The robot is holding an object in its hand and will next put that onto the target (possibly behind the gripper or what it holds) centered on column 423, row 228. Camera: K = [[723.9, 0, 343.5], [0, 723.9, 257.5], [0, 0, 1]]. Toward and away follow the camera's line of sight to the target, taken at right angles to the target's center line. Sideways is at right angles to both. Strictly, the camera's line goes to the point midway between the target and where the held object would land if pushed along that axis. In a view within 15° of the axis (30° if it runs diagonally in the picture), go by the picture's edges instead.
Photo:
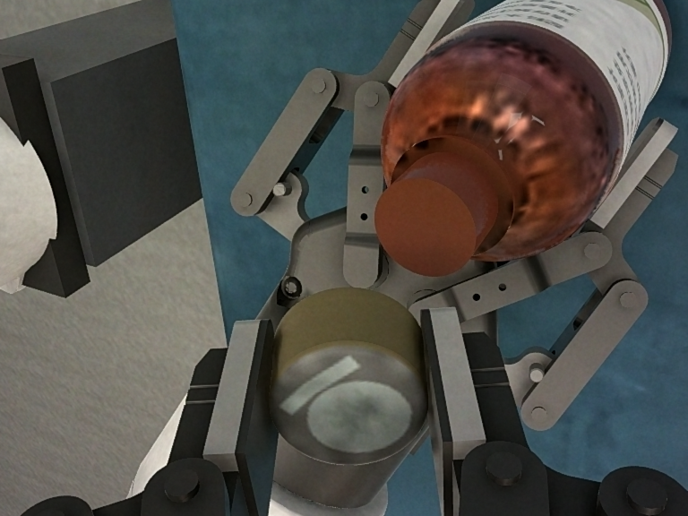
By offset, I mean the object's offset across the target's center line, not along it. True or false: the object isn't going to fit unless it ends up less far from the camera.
True
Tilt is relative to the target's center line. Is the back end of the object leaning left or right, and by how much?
Right, 22°
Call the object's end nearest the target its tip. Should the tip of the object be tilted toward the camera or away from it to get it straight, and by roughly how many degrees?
Toward the camera, 15°
